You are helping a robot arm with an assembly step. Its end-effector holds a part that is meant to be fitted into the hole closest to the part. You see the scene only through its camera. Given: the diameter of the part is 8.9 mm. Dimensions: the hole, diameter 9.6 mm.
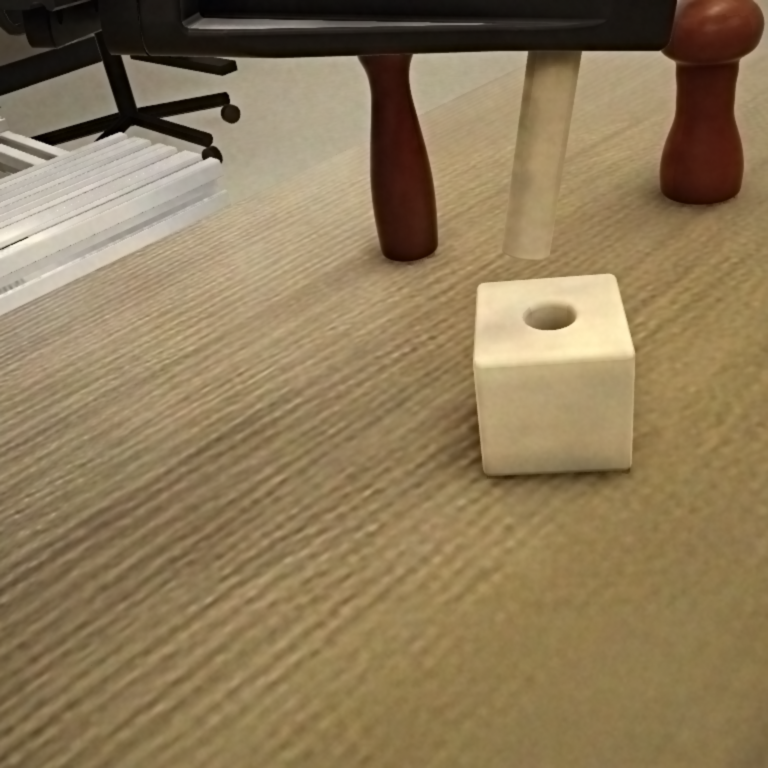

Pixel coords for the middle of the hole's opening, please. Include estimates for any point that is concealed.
[549, 313]
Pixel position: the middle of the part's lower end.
[525, 253]
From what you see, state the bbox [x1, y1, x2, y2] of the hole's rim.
[523, 300, 576, 328]
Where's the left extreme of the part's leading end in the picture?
[501, 250]
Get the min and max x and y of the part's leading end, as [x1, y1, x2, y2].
[501, 245, 549, 261]
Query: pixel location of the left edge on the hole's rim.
[522, 315]
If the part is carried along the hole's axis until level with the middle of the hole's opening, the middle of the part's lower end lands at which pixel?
[528, 315]
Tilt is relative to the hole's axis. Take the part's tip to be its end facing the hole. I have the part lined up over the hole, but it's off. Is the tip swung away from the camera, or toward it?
Toward the camera.
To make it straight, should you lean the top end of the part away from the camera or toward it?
toward
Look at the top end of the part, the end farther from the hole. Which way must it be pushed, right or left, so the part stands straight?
Left
